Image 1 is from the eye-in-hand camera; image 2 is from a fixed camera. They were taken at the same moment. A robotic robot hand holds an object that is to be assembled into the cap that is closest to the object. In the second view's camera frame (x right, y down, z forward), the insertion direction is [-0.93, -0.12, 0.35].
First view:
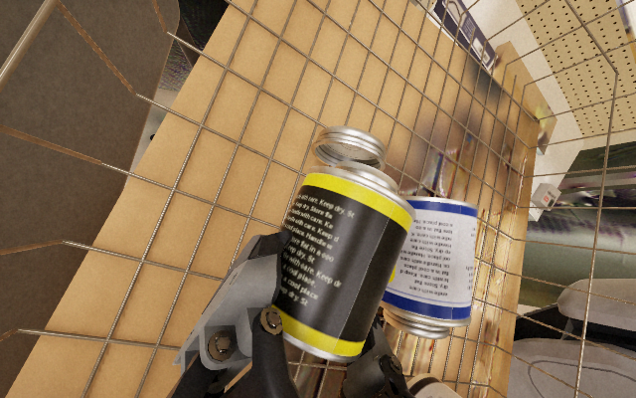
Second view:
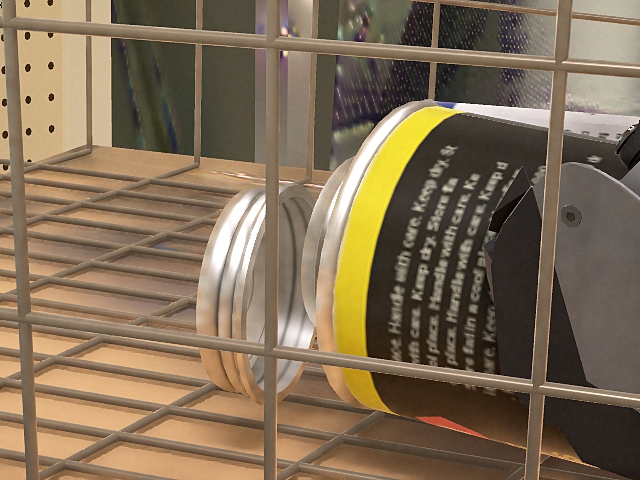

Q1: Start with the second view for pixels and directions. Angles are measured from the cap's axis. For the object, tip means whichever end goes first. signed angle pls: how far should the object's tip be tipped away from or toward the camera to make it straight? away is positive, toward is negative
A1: -7°
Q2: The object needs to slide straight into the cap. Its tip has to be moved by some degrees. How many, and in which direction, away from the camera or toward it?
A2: 7 degrees, toward the camera.
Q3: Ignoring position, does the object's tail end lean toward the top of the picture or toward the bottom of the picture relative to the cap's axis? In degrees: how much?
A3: Down, 5 degrees
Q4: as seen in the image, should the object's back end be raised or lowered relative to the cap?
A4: it should be raised.
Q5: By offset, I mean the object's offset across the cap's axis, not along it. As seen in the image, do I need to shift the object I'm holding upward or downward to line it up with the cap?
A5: downward
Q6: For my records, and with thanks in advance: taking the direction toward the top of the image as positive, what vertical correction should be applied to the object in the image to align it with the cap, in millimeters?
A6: -12.9 mm
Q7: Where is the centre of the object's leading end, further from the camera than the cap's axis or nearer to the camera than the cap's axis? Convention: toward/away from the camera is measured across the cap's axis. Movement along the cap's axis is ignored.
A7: Further
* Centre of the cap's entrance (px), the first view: [346, 160]
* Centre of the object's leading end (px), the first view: [366, 178]
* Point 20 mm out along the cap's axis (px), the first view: [338, 189]
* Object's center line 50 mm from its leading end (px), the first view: [332, 253]
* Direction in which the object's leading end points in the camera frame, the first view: [0.43, -0.89, 0.16]
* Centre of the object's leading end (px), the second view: [346, 243]
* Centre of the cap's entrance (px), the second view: [285, 295]
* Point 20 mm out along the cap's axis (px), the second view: [371, 307]
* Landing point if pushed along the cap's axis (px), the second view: [305, 238]
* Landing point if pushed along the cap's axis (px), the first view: [370, 163]
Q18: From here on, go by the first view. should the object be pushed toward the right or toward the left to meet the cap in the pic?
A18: toward the left
